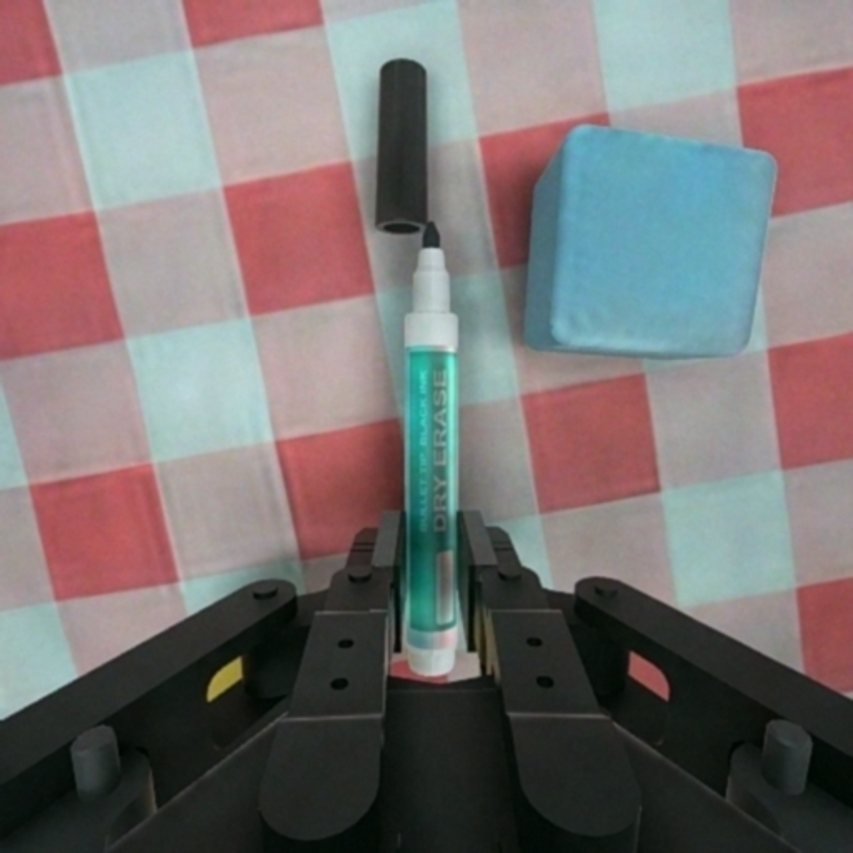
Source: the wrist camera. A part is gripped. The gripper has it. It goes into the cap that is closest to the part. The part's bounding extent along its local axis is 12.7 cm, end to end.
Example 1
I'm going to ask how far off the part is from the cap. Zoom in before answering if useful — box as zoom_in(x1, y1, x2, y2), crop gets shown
zoom_in(330, 190, 520, 380)
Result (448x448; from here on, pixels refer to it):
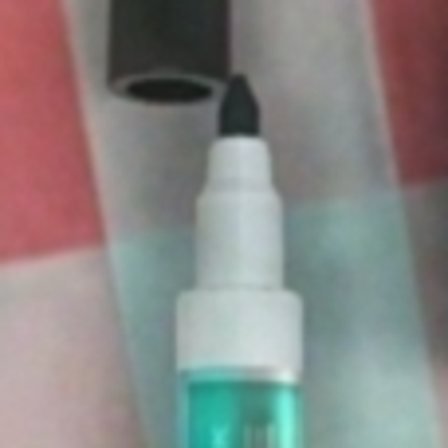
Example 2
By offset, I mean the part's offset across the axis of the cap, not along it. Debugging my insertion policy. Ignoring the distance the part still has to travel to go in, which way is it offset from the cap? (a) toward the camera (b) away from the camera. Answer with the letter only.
a
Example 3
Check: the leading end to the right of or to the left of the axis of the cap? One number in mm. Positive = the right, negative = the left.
9
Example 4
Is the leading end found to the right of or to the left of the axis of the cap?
Right
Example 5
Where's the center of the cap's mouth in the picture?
(169, 90)
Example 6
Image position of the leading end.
(239, 74)
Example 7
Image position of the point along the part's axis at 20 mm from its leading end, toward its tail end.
(239, 243)
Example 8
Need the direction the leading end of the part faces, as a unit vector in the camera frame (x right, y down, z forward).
[0.00, -1.00, -0.04]
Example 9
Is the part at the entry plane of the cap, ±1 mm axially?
Yes
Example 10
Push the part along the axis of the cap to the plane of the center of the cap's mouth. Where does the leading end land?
(239, 69)
